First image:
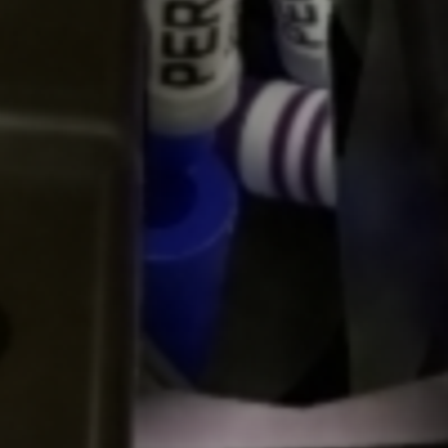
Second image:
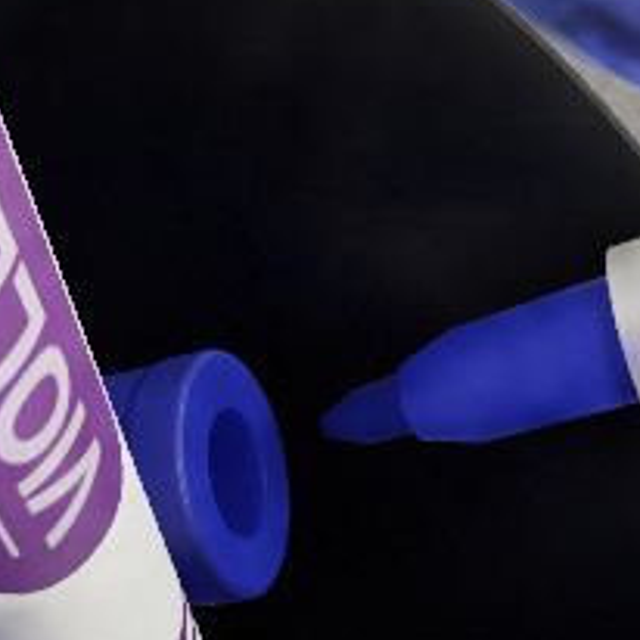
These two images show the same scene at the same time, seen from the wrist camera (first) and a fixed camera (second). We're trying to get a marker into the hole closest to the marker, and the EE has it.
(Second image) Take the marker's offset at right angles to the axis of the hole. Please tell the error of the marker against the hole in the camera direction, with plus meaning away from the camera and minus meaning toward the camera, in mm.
-1.7 mm
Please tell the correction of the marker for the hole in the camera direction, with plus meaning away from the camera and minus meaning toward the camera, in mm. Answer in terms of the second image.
+1.7 mm
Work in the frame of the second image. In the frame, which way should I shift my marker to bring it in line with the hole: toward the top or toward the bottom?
bottom
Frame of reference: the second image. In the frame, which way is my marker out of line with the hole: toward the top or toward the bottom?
top
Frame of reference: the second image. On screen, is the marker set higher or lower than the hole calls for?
higher
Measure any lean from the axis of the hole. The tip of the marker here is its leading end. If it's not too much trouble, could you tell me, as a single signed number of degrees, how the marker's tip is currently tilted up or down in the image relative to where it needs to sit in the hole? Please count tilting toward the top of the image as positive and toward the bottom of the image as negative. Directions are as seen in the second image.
-6°
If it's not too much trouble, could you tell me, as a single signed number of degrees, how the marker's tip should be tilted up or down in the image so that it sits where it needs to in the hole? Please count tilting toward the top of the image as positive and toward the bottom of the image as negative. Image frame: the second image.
+6°
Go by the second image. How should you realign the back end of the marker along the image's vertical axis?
Tilt it down
